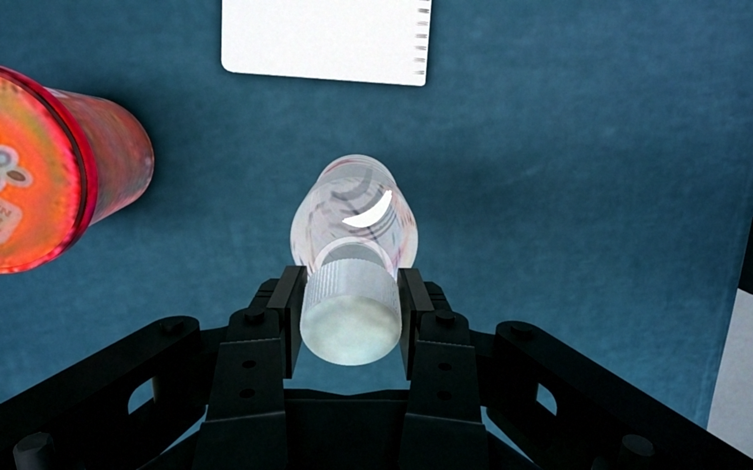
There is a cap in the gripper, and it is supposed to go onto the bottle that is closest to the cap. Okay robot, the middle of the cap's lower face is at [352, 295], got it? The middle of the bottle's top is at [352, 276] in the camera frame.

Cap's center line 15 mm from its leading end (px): [351, 326]
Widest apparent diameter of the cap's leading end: 95 px
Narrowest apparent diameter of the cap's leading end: 72 px
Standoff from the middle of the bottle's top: 20.0 mm
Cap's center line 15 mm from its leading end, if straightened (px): [351, 314]
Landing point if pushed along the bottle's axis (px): [352, 275]
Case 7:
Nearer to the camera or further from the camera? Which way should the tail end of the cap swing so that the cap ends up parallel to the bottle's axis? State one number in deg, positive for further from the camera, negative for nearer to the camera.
-19
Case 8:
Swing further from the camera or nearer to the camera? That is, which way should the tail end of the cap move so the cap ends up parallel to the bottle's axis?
Nearer
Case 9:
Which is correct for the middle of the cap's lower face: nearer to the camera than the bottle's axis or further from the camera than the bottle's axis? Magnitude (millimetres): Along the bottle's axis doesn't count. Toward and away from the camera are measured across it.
Nearer, 0.2 mm
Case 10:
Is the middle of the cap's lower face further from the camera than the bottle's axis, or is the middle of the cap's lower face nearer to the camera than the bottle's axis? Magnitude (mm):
Nearer, 0.2 mm
